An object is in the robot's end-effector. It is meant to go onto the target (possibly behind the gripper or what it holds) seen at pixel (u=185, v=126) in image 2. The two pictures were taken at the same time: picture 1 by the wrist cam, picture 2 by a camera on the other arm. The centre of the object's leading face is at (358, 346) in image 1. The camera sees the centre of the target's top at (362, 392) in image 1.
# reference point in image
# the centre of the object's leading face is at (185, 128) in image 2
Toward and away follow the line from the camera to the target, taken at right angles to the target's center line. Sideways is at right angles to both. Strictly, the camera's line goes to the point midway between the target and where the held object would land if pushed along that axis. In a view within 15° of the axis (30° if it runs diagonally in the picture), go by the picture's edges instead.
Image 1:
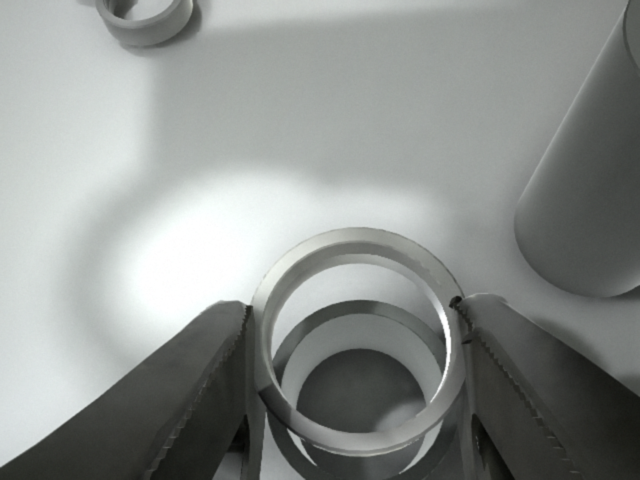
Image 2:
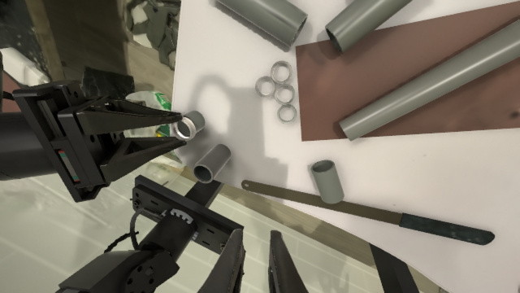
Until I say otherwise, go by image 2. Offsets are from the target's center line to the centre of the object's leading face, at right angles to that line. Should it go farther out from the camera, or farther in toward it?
Farther out from the camera, 4.4 mm.

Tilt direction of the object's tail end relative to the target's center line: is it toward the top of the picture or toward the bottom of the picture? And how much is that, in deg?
up, 1°

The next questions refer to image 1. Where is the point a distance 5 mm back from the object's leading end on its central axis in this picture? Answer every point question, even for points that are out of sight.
(357, 337)

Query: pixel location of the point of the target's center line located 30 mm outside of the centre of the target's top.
(365, 337)

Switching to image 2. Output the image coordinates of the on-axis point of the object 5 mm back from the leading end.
(183, 129)

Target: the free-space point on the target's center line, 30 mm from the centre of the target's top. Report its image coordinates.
(167, 136)

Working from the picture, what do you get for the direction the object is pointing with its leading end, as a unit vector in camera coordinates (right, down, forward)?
[0.27, -0.43, 0.86]

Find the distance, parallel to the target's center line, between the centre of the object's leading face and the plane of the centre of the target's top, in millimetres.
6.2 mm

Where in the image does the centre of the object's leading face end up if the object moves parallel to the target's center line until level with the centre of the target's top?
(189, 126)

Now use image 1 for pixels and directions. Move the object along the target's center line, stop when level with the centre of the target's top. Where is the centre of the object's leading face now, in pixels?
(358, 356)
